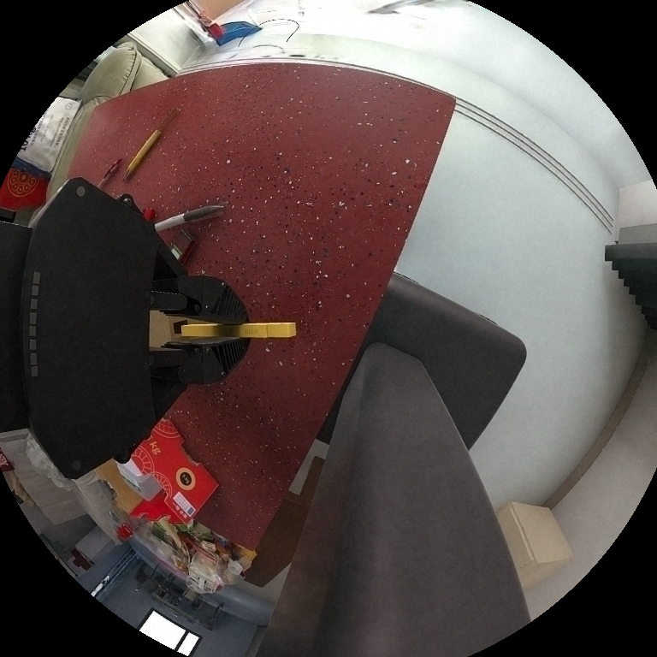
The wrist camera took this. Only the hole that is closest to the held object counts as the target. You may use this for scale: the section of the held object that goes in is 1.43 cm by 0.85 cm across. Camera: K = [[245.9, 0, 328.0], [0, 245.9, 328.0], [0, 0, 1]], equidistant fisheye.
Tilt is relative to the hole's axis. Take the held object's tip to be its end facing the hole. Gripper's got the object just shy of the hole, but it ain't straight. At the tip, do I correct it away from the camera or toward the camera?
Toward
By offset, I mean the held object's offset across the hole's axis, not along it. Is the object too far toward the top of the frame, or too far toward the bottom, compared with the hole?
Too far toward the bottom
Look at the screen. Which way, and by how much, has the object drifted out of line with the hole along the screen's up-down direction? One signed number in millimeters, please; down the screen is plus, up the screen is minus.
+1.3 mm
